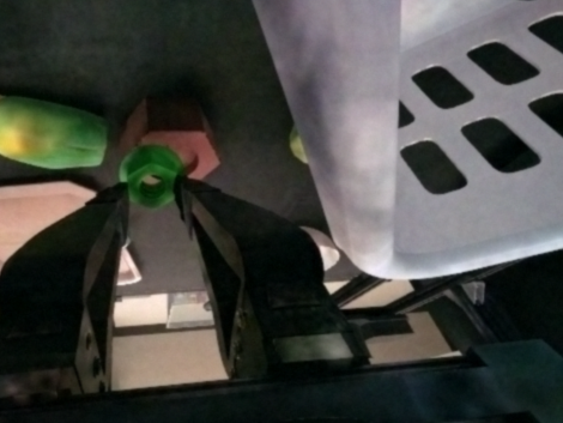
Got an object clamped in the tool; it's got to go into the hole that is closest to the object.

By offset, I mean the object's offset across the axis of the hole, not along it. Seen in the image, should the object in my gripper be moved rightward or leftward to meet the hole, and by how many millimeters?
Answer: Rightward, 11.5 mm

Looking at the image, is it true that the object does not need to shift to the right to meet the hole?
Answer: No

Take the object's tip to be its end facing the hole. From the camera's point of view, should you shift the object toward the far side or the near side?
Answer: The far side

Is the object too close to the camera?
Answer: Yes.

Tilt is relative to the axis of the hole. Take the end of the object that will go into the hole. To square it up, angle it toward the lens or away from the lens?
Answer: Toward the lens
